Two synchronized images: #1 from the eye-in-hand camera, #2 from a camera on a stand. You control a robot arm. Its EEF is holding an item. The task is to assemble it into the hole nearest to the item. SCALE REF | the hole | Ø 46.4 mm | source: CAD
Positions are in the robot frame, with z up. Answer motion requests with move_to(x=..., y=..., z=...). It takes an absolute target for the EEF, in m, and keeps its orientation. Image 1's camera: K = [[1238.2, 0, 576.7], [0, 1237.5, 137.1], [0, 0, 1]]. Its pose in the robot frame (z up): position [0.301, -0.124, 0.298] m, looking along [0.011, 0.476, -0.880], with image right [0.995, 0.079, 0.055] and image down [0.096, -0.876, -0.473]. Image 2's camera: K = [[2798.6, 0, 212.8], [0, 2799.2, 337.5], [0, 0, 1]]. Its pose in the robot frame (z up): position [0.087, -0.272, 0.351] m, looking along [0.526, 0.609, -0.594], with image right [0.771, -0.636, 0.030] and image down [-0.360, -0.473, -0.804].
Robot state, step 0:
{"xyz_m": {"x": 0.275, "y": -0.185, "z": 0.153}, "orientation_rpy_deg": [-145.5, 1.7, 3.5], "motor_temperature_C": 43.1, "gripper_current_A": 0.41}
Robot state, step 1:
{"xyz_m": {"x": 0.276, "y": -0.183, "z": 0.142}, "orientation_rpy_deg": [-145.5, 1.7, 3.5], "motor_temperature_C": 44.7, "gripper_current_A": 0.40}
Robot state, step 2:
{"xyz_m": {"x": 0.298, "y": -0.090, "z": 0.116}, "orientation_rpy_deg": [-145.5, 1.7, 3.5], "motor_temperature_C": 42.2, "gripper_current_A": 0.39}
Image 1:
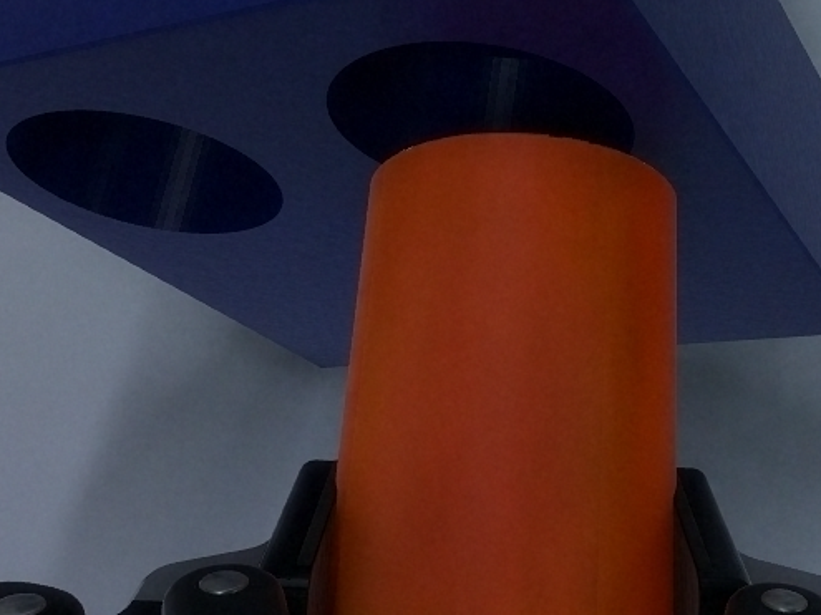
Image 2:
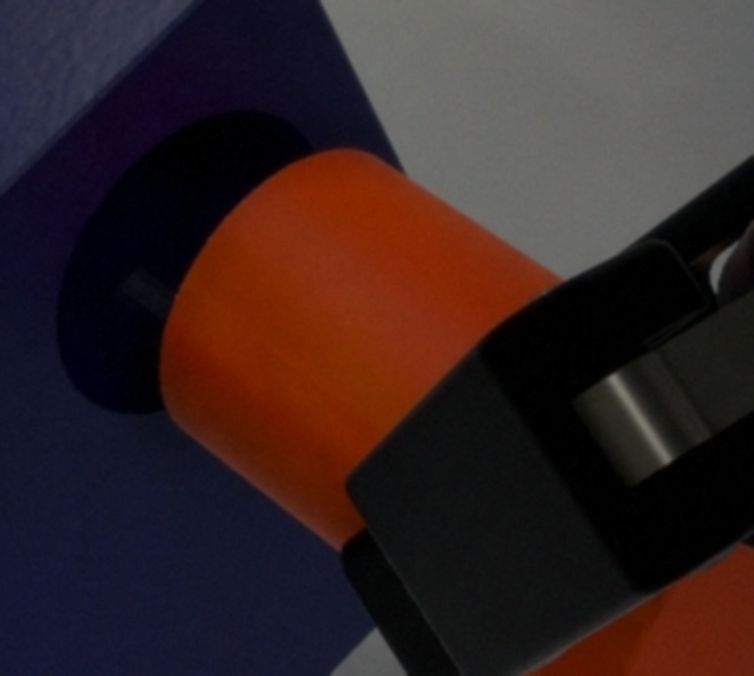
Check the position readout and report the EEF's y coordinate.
-0.090 m

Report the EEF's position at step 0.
{"x": 0.275, "y": -0.185, "z": 0.153}

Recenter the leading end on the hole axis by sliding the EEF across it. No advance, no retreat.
move_to(x=0.290, y=-0.090, z=0.119)
